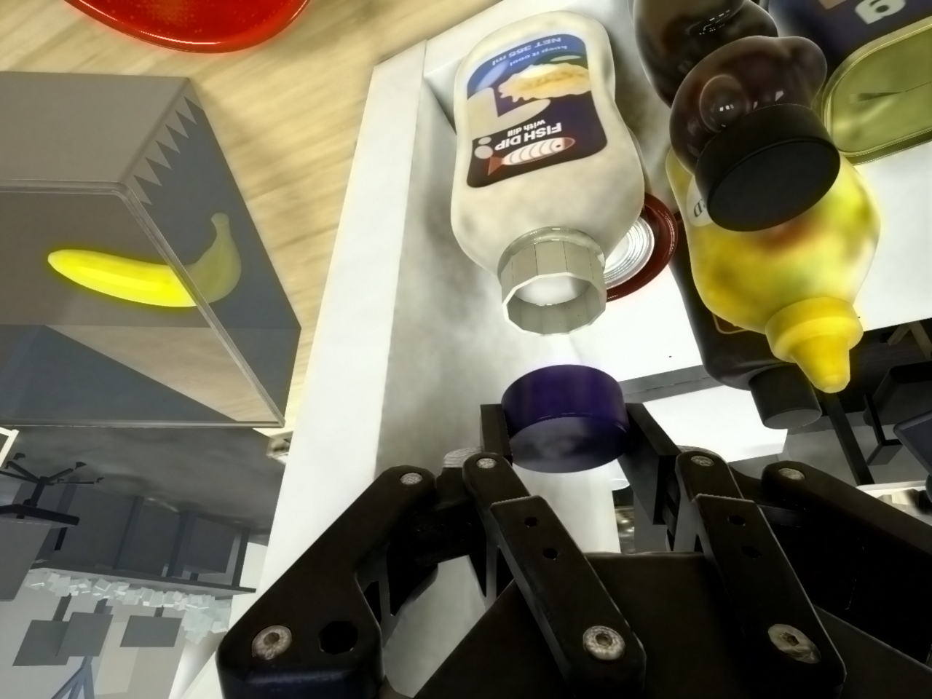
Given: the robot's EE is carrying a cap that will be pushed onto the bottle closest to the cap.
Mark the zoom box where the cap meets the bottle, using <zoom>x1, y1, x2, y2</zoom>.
<zoom>390, 230, 680, 520</zoom>
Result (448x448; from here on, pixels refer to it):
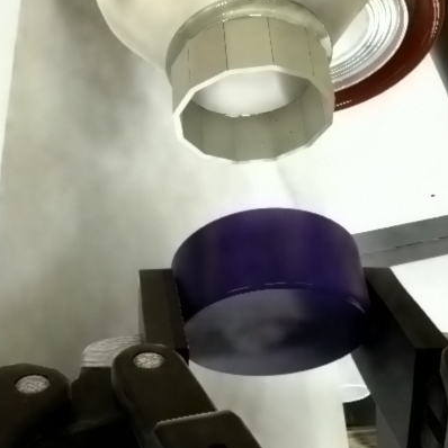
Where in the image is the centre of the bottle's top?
[253, 119]
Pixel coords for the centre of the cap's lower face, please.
[261, 262]
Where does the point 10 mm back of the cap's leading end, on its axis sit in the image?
[267, 303]
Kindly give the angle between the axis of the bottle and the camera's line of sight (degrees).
53
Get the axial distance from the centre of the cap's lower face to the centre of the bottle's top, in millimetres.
30
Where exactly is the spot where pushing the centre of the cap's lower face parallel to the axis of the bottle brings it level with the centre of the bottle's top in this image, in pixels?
[249, 149]
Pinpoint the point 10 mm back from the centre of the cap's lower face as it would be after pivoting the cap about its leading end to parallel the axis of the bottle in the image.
[265, 305]
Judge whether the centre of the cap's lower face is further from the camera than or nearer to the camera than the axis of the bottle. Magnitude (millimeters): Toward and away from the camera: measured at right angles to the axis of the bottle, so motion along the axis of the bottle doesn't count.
12 mm further
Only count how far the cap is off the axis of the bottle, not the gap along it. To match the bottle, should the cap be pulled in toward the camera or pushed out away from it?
Pulled in
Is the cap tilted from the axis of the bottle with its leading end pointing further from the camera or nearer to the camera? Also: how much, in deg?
5° further
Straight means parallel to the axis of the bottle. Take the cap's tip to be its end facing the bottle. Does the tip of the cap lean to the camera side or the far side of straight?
It leans to the far side, by 5°.
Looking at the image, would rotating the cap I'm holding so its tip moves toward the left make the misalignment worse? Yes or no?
Yes
